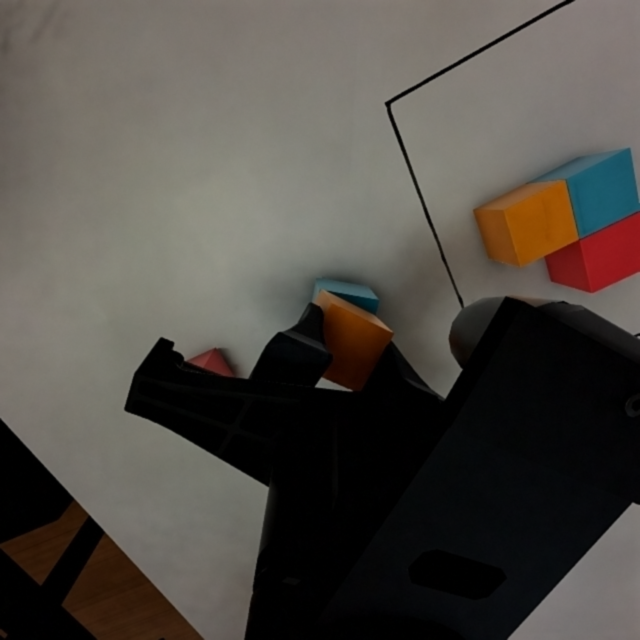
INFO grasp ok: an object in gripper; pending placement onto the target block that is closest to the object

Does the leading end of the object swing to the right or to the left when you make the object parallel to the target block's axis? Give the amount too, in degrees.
Right, 4°
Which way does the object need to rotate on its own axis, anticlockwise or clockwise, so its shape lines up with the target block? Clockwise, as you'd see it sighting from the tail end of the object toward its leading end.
Anticlockwise
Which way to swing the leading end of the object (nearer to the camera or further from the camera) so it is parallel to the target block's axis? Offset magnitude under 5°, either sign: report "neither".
neither
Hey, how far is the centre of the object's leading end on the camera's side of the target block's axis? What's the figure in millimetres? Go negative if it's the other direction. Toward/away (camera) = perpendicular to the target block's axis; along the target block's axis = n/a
-0.1
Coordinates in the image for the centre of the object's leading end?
(334, 328)
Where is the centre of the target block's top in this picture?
(343, 323)
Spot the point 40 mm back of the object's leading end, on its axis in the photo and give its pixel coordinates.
(346, 350)
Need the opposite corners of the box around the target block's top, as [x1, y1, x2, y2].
[307, 289, 380, 355]
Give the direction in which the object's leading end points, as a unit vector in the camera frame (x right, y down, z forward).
[-0.12, -0.27, 0.96]
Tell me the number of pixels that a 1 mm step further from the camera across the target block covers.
1.4
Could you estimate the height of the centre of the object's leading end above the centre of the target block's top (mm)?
3.1 mm
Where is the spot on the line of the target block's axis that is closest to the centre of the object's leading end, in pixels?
(344, 325)
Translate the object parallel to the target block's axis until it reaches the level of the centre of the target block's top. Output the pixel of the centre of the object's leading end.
(333, 327)
